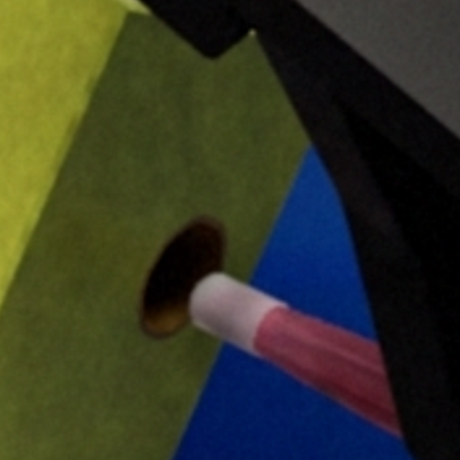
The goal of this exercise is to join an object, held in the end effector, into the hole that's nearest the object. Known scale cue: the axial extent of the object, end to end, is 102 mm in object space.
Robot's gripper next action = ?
Tilt the object's tail end 2° toward the bottom of the picture and 4° away from the viewer, pivoting on its leading end. Then slide it straight in.
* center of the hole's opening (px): (182,277)
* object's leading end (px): (201,295)
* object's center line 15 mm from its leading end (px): (330,360)
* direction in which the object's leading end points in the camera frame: [-0.75, -0.36, 0.55]
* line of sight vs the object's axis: 57°
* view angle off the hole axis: 60°
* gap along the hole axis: 1.6 mm
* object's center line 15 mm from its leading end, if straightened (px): (332,369)
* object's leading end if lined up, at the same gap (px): (196,285)
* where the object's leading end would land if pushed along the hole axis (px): (187,288)
